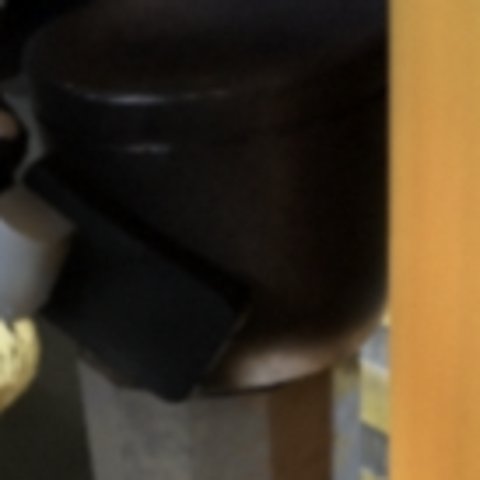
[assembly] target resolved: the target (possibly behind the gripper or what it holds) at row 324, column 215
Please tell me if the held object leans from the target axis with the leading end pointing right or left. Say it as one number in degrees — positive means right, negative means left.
1

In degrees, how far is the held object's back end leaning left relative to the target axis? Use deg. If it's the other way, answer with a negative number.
1

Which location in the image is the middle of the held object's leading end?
(239, 315)

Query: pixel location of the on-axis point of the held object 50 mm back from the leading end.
(212, 24)

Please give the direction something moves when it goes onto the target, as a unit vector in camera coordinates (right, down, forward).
[0.07, 0.82, 0.56]

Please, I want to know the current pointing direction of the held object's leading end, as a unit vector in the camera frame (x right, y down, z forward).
[0.10, 0.81, 0.58]

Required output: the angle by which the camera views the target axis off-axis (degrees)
63°

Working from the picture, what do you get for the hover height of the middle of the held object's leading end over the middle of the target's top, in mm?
1.9 mm

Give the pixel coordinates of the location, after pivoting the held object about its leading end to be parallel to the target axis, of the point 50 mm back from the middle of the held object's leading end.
(220, 22)

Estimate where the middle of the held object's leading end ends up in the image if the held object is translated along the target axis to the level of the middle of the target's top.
(239, 325)
